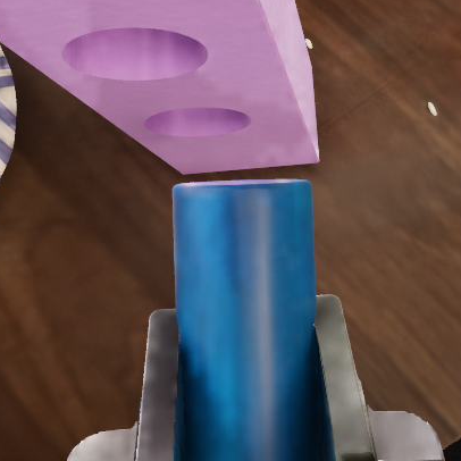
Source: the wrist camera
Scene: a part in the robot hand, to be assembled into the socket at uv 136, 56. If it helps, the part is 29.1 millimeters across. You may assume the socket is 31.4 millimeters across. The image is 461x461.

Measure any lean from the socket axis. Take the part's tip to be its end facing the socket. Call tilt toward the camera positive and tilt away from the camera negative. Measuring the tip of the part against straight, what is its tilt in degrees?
+12.8°
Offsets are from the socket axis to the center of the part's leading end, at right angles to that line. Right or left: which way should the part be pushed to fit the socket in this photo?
It should be pushed to the left.
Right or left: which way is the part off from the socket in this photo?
It's off to the right.
